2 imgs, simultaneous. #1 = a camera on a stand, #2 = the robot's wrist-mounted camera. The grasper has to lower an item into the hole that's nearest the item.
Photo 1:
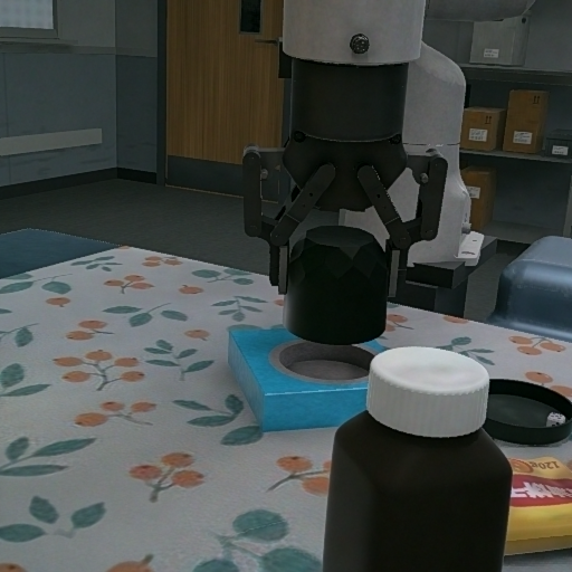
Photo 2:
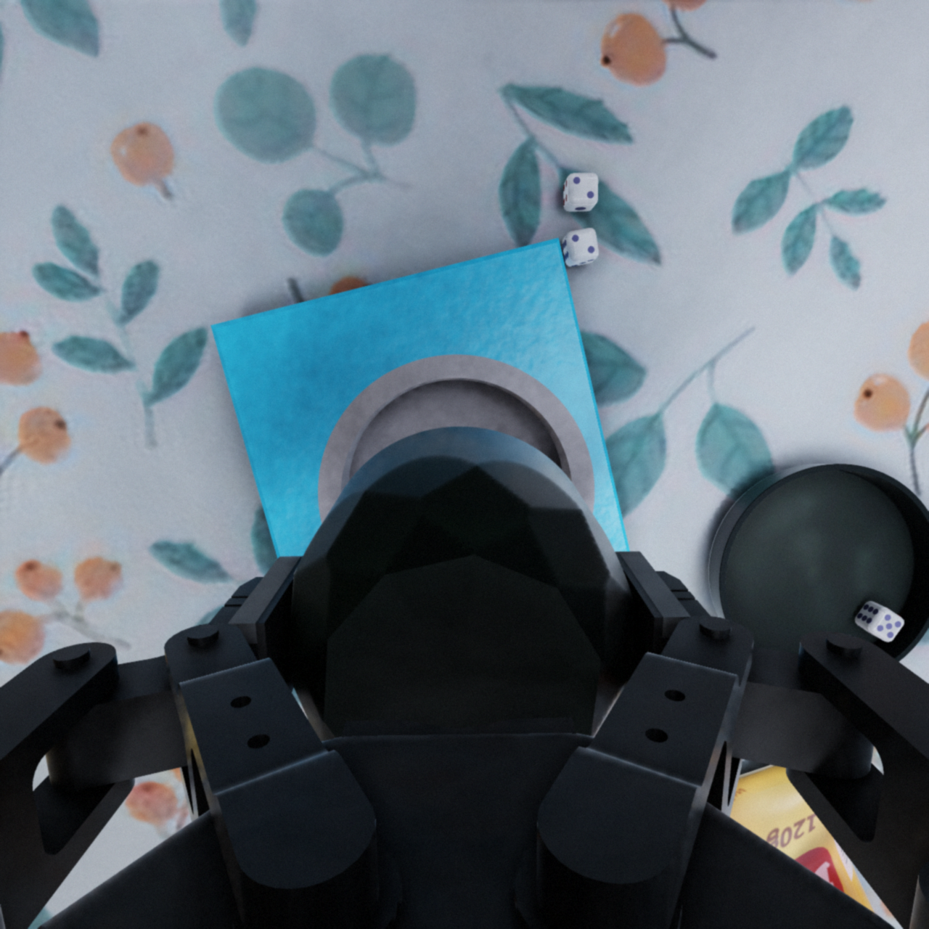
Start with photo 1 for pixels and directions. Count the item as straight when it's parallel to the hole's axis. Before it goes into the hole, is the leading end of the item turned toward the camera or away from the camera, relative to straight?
away

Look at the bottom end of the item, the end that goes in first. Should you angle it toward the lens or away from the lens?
toward

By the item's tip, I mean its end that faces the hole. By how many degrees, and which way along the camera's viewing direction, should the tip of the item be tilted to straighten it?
5° toward the camera

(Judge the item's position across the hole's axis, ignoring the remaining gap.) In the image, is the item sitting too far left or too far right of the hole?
Right

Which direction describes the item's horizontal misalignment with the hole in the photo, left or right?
Right

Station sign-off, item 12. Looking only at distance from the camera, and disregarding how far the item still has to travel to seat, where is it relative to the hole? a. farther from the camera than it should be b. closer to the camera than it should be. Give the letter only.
b

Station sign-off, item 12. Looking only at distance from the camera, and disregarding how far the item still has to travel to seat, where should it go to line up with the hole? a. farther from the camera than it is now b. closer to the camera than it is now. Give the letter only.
a

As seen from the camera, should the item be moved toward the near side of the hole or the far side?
far
